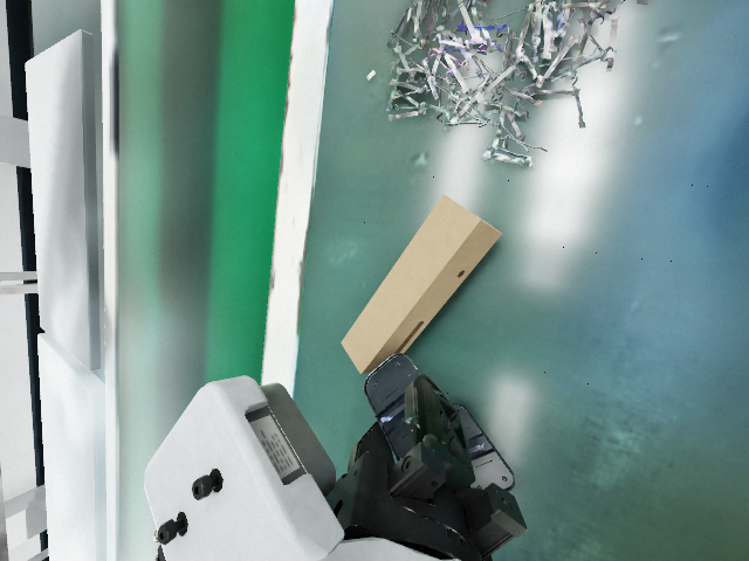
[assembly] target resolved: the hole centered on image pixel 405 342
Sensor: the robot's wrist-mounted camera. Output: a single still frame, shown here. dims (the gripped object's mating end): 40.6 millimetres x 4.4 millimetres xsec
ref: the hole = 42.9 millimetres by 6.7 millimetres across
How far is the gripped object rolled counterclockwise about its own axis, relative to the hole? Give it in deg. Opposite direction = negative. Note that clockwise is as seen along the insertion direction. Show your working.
Across its leading end, its midline runs from (365, 378) to (396, 352)
Matched to the hole, that would run from (371, 379) to (391, 350)
So it's rolled about 24° clockwise
Answer: -24
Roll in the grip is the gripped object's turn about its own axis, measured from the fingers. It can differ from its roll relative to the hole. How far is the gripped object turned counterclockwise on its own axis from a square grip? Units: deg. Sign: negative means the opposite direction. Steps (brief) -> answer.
Across its leading end, its midline runs from (365, 378) to (396, 352)
Square in the fingers, that would run from (368, 379) to (393, 351)
So it's rolled about 15° clockwise
Answer: -15
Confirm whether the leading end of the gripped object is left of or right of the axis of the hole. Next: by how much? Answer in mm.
left, 24.6 mm
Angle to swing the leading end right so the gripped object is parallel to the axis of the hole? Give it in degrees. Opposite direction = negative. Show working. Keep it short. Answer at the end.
Leading end at (381, 365)
30 mm back along its center line: (401, 400)
If it were straight, that would be at (405, 401)
The difference has a component of 2.4 px left
At about 1.53 px/mm, that's 2.4 / 1.53 = 1.6 mm
Its tail end leans asin(1.6 / 30) = 3° that way, so its leading end points right
Answer: -3
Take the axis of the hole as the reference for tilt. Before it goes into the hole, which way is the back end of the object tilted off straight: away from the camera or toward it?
The back end is tilted 10° toward the camera.
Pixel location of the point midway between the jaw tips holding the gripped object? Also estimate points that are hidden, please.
(402, 398)
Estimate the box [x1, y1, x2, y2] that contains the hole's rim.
[388, 321, 423, 361]
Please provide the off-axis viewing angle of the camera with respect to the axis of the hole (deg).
69 degrees
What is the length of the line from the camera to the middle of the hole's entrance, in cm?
21.6 cm
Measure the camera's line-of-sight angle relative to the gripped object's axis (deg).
60 degrees
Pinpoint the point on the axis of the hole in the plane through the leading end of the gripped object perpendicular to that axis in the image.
(407, 344)
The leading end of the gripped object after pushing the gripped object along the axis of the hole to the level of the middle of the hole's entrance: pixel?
(379, 363)
